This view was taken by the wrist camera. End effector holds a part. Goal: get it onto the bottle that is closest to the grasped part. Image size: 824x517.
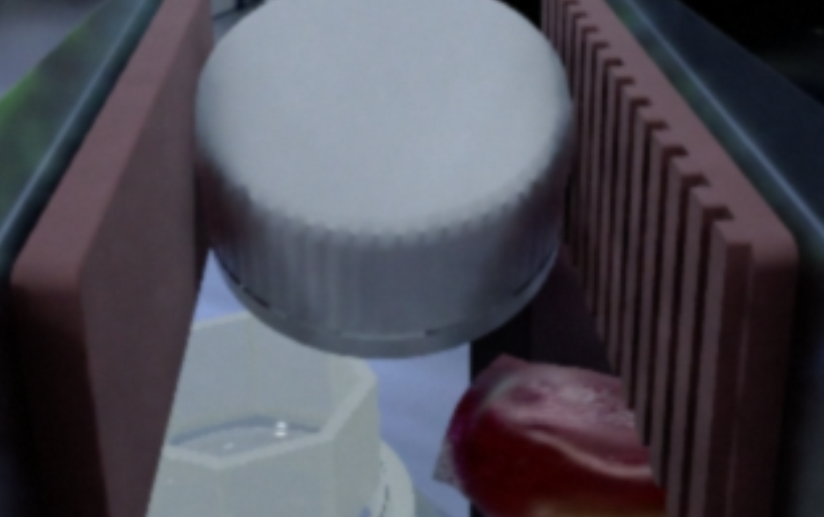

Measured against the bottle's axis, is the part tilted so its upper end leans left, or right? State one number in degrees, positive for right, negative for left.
-1.1

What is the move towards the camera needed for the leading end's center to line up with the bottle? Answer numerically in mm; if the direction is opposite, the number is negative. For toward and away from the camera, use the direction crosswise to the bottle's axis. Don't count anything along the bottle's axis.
1.8

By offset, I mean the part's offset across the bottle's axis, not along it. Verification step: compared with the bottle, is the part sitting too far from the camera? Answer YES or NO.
YES

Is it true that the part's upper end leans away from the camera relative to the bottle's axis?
No

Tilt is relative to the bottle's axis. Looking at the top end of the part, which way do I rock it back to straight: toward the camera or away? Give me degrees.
Away from the camera, 23.3°

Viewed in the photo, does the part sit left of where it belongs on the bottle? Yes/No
No

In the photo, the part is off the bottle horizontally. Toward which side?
The right side
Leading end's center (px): (384, 213)
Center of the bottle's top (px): (236, 381)
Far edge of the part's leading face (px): (368, 92)
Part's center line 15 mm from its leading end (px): (382, 86)
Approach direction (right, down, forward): [0.03, 0.91, 0.41]
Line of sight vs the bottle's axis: 56.8 degrees

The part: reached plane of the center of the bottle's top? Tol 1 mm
No
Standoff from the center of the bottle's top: 14.9 mm
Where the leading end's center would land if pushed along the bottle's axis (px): (388, 359)
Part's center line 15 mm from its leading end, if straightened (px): (379, 47)
